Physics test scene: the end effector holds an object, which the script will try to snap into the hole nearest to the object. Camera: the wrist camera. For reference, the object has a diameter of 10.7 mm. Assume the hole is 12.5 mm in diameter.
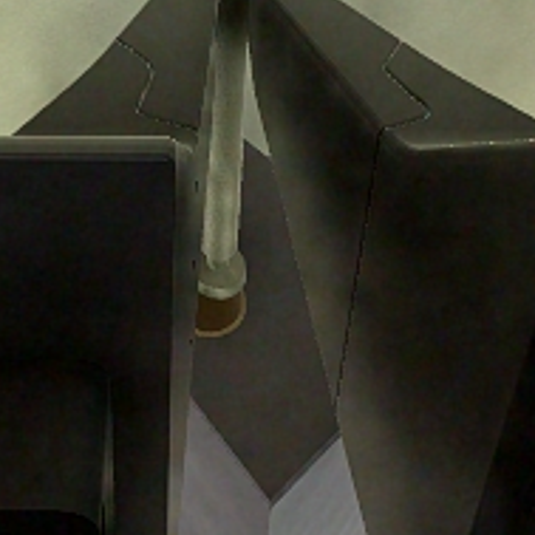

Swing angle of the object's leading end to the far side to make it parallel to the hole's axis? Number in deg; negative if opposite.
0
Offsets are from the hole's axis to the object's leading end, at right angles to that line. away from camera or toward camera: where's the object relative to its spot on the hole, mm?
away from camera, 2.5 mm
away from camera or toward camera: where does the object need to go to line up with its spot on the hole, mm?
toward camera, 2.5 mm
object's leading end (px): (217, 279)
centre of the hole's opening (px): (207, 299)
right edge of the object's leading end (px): (244, 283)
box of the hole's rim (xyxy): [173, 269, 241, 332]
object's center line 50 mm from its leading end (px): (227, 47)
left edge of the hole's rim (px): (173, 295)
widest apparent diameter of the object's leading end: 56 px
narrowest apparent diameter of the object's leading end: 48 px
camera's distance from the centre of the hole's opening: 14.5 cm
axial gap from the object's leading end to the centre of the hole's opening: 2.1 mm
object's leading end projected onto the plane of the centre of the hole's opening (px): (216, 288)
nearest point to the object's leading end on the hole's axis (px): (207, 290)
